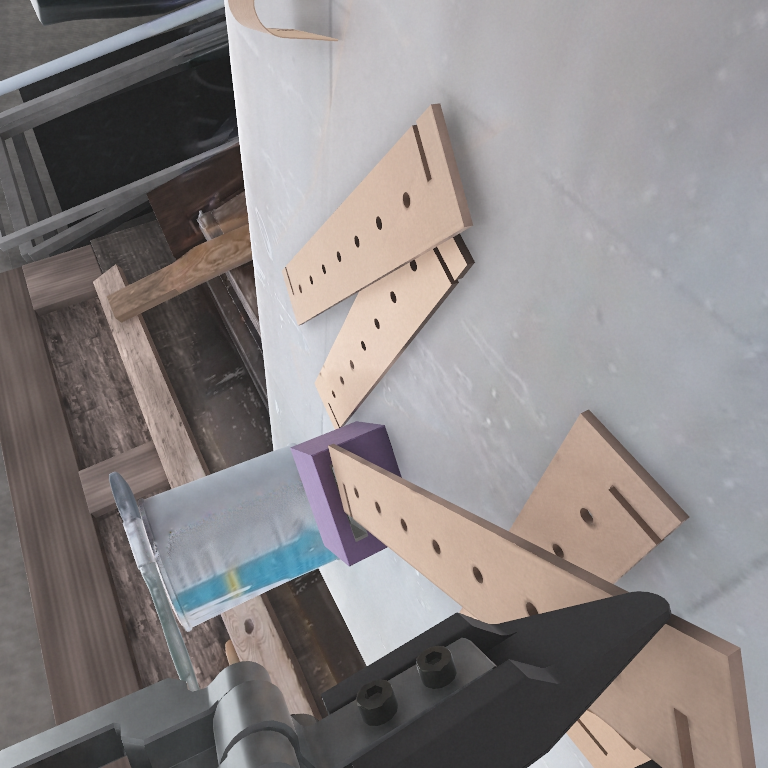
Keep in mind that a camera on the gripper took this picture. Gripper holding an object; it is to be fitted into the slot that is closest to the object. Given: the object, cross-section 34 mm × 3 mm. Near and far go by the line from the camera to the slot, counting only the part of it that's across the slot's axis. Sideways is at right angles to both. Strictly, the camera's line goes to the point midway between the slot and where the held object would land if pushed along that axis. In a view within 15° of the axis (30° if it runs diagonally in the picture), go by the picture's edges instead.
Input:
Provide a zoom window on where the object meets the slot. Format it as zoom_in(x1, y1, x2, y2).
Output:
zoom_in(320, 370, 510, 560)
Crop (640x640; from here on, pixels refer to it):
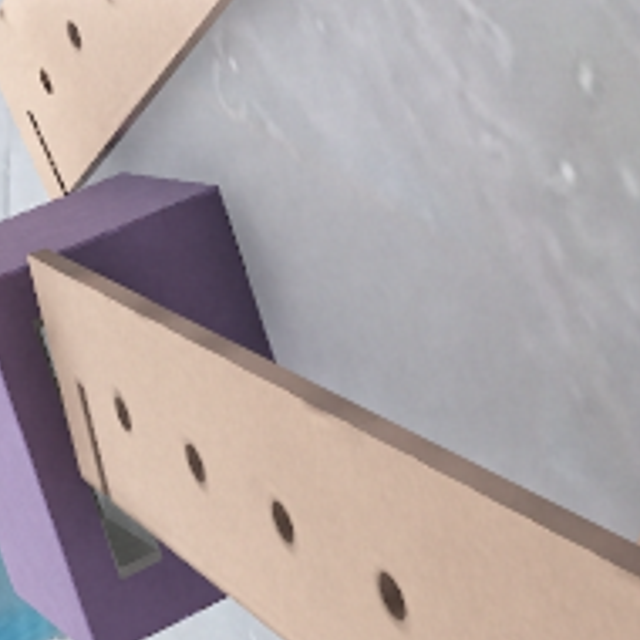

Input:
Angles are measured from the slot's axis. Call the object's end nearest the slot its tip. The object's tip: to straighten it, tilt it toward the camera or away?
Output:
Away, by 2°.

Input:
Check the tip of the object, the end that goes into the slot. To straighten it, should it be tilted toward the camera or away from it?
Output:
Away from it

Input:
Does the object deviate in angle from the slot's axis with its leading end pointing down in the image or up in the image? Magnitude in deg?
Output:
4° up

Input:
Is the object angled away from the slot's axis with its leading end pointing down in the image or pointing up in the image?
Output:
Up

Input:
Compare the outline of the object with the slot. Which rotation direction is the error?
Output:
Clockwise

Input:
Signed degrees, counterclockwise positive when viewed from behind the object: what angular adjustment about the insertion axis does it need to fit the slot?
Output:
+4

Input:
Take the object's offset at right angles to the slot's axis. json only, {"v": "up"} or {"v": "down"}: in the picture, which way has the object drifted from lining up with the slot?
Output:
{"v": "up"}

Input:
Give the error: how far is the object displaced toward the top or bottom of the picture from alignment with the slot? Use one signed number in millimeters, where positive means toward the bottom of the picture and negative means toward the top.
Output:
-7.8 mm

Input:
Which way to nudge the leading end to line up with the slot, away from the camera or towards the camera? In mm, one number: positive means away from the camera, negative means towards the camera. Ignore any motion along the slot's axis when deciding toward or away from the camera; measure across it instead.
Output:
10.4

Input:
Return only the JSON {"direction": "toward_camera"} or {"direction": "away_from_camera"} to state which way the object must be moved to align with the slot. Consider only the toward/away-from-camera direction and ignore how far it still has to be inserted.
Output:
{"direction": "away_from_camera"}
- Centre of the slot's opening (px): (98, 441)
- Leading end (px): (64, 363)
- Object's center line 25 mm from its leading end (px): (126, 405)
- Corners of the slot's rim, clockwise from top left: (37, 329), (77, 312), (157, 549), (119, 568)
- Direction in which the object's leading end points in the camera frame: [-0.40, -0.06, 0.91]
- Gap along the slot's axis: 1.4 mm
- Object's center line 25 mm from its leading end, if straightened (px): (126, 390)
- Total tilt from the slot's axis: 4°
